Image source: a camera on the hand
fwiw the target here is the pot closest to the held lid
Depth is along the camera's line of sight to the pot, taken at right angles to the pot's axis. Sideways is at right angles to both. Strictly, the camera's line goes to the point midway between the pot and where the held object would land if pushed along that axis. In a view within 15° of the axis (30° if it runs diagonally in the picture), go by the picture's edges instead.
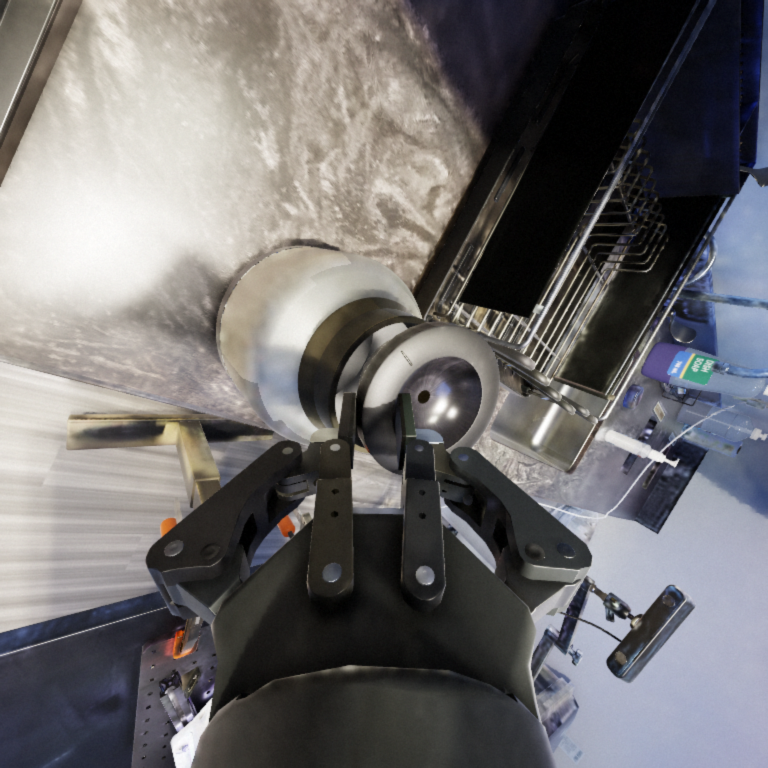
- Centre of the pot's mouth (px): [395, 389]
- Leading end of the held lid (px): [403, 382]
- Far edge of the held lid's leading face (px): [434, 402]
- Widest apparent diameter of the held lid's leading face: 98 px
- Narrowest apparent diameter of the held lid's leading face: 80 px
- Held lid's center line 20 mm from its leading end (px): [419, 393]
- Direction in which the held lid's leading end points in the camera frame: [-0.44, -0.33, 0.84]
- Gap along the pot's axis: 8 mm
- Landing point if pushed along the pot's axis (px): [396, 378]
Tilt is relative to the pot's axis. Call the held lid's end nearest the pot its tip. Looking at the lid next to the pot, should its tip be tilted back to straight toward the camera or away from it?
Its tip should be tilted back toward the camera.
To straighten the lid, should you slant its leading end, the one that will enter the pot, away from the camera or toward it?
toward
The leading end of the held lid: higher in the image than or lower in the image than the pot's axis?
Higher
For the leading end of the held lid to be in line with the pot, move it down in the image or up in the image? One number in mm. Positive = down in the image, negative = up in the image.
6
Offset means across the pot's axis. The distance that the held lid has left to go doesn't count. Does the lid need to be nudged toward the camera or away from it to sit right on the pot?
Away from it
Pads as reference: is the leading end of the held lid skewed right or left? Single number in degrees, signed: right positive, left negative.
-25
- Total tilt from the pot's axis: 9 degrees
